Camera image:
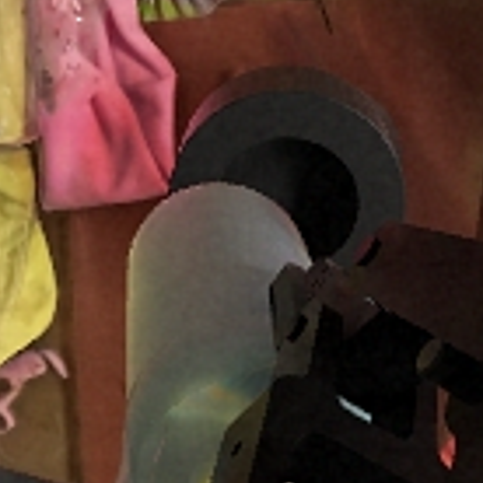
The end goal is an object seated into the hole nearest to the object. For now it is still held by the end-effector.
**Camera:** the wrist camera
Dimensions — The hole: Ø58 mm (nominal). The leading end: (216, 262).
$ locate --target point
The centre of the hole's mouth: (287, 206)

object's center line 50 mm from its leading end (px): (231, 337)
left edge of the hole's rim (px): (214, 200)
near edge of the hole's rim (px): (292, 137)
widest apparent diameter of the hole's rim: 144 px
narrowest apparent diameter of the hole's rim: 132 px
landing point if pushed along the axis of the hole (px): (231, 169)
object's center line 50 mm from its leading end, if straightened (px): (202, 351)
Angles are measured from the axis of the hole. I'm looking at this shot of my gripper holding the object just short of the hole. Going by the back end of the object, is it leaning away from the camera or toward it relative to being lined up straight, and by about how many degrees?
Toward the camera, 5°
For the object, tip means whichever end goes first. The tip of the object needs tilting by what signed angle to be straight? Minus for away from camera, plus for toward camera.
+5°
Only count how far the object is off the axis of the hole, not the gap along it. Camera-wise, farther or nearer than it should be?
Nearer
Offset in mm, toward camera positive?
14.0 mm
